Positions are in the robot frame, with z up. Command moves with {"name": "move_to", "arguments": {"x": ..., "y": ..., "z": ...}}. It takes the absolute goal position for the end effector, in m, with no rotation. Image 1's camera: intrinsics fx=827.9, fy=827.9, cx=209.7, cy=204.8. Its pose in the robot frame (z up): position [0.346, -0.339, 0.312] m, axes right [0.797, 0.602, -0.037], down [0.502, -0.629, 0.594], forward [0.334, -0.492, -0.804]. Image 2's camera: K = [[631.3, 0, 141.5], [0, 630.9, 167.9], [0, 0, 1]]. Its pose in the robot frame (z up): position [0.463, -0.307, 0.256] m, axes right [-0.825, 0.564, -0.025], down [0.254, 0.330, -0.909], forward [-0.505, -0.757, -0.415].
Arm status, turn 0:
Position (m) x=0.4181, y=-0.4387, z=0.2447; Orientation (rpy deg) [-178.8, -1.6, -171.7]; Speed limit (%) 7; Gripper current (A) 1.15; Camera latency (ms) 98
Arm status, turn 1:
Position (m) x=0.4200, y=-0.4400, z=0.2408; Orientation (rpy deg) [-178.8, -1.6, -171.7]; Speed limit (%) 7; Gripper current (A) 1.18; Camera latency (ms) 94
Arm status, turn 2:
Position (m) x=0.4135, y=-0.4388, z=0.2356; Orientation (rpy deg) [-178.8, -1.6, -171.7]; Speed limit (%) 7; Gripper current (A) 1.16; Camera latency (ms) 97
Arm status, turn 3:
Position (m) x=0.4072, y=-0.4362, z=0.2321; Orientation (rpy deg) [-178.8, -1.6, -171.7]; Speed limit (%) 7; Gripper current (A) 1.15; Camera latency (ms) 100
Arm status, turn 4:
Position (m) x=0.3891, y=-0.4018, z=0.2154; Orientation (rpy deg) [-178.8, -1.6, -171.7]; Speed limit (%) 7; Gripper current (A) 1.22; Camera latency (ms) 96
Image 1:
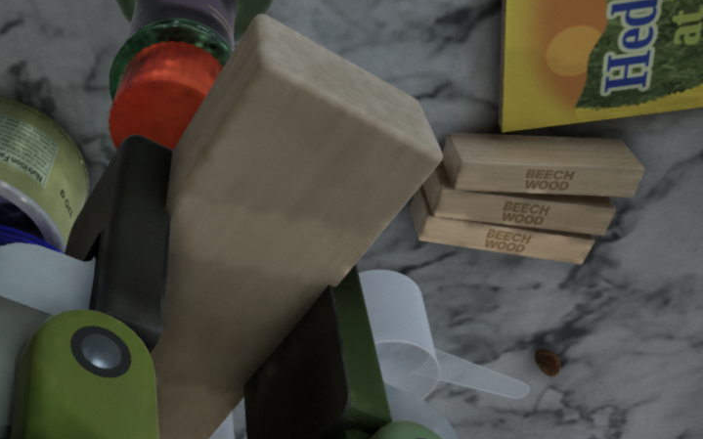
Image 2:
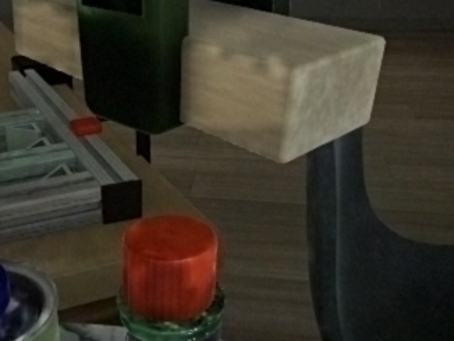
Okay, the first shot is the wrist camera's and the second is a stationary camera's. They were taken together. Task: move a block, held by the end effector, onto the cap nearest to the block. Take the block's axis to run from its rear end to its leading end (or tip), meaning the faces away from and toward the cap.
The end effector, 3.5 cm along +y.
{"name": "move_to", "arguments": {"x": 0.3891, "y": -0.3668, "z": 0.2154}}
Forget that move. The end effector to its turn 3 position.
{"name": "move_to", "arguments": {"x": 0.4072, "y": -0.4362, "z": 0.2321}}
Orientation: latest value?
[-178.8, -1.6, -171.7]
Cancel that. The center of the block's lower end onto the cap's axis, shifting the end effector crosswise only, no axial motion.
{"name": "move_to", "arguments": {"x": 0.3842, "y": -0.4087, "z": 0.2154}}
